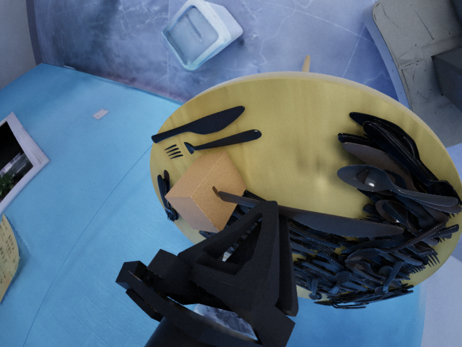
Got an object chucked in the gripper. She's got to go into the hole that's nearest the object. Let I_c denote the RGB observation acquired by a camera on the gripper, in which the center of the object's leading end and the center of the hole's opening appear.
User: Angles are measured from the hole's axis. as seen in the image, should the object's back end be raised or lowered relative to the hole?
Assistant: it should be raised.

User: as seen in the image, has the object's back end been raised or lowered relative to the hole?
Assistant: it's been lowered.

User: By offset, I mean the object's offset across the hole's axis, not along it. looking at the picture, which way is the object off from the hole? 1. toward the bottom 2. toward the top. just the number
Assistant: 1

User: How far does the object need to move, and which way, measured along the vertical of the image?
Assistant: 4 mm toward the top

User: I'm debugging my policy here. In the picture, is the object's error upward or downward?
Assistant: Downward

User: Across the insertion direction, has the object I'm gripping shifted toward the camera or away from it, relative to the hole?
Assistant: It has shifted toward the camera.

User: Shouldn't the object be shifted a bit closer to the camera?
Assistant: No

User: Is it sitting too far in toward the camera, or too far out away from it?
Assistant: Too far in toward the camera

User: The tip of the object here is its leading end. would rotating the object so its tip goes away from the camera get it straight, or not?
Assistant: no

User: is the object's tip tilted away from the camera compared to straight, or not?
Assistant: yes
